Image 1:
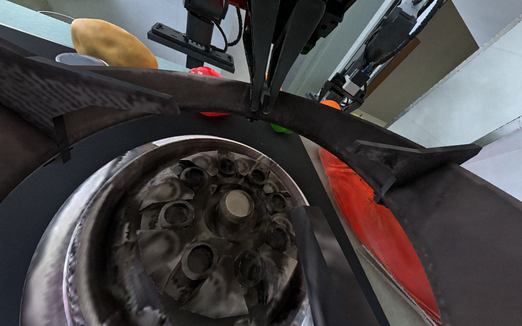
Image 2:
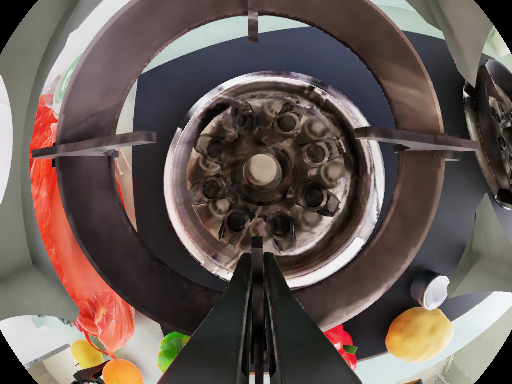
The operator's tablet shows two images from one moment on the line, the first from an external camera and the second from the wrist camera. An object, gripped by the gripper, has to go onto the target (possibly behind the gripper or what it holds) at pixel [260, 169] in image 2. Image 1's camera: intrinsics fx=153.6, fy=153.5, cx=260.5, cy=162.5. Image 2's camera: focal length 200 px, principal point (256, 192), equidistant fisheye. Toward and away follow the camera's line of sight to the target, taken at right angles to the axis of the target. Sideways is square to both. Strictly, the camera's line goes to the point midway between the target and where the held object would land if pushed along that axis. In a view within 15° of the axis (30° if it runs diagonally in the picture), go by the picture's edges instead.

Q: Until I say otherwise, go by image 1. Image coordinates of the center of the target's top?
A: (240, 202)
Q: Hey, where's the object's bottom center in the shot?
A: (254, 187)
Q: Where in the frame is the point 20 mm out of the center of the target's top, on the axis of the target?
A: (248, 191)
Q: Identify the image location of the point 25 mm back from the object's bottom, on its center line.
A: (265, 159)
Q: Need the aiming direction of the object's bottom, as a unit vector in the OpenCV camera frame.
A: [-0.27, 0.76, 0.59]
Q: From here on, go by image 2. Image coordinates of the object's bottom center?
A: (255, 144)
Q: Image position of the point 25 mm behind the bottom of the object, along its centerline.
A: (255, 137)
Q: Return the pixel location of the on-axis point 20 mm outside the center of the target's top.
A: (256, 164)
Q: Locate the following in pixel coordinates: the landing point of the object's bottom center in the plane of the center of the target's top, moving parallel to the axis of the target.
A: (263, 158)
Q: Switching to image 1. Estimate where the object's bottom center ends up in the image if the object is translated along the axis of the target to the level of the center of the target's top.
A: (236, 211)
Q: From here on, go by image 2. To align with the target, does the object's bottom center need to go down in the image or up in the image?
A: down
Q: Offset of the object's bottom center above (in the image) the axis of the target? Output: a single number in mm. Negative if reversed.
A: +9.2
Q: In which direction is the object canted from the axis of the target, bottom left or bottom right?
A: left
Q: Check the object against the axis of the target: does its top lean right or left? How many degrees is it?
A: 9 deg right
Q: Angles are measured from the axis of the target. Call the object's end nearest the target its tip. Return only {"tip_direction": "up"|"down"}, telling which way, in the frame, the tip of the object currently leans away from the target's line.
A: {"tip_direction": "up"}
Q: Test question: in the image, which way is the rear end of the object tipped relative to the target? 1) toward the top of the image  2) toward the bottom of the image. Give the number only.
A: 2
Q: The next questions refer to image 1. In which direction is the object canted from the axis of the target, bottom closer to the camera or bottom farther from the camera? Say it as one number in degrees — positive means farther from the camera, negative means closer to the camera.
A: -3
